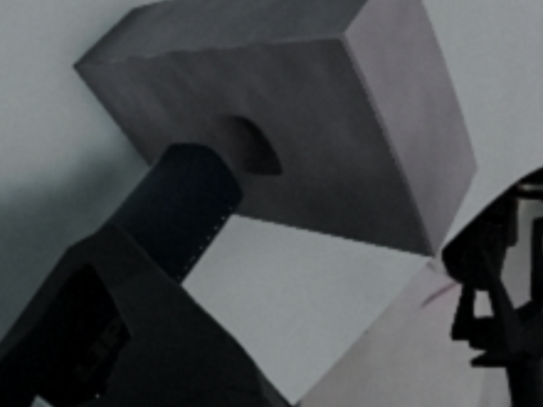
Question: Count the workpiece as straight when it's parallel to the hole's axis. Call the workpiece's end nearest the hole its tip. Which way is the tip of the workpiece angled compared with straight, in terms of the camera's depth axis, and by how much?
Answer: Away from the camera, 4.2°
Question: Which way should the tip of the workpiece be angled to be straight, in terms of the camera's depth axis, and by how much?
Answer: Toward the camera, 4.2°
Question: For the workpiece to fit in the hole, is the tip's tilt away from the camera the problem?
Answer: Yes
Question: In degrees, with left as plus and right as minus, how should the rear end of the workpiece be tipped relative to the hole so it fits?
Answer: +1.6°
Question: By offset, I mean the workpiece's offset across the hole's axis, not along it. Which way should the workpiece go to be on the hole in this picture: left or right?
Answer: right
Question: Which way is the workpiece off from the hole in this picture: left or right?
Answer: left
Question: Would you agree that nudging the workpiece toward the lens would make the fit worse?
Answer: No
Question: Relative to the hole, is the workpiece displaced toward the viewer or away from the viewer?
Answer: Away from the viewer
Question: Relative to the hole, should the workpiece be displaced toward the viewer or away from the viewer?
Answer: Toward the viewer
